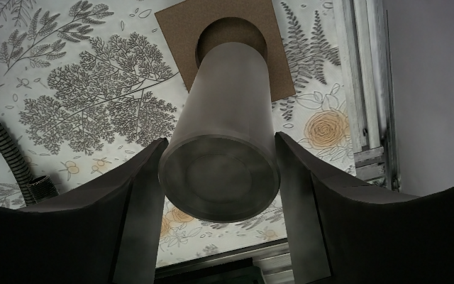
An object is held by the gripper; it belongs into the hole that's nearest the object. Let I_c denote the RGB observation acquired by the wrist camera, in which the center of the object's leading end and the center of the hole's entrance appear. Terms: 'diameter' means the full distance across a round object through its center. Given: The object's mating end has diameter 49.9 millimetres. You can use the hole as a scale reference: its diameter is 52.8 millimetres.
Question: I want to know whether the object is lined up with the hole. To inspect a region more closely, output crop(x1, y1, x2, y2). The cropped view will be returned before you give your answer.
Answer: crop(120, 0, 390, 270)
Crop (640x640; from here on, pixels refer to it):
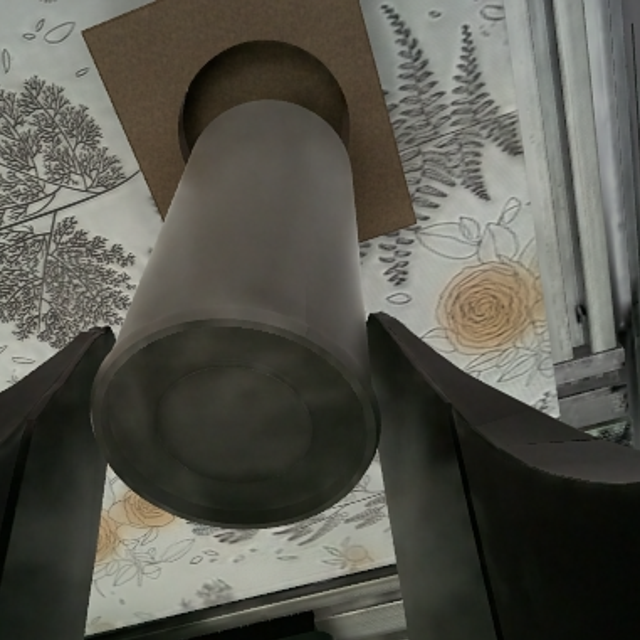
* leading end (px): [269, 180]
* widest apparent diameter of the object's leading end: 161 px
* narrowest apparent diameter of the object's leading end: 152 px
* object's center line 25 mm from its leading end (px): [264, 216]
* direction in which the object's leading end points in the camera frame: [0.08, -0.58, 0.81]
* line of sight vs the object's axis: 23°
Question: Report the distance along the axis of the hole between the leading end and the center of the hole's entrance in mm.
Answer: Hard to tell from nearly end-on: about 0 to 17 mm. A side view would help.
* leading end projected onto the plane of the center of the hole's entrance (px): [268, 174]
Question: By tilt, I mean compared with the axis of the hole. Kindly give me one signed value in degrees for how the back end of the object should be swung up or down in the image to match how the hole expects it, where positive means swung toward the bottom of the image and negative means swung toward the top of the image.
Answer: -8°
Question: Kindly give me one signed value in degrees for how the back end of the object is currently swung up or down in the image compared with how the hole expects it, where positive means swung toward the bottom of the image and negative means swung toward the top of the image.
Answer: +8°
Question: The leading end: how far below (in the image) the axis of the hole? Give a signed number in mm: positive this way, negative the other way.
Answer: 12.8
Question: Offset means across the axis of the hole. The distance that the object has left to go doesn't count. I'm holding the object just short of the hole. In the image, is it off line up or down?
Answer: down
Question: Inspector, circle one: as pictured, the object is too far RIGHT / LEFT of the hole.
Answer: Right
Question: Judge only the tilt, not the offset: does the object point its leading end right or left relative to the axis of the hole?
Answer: right
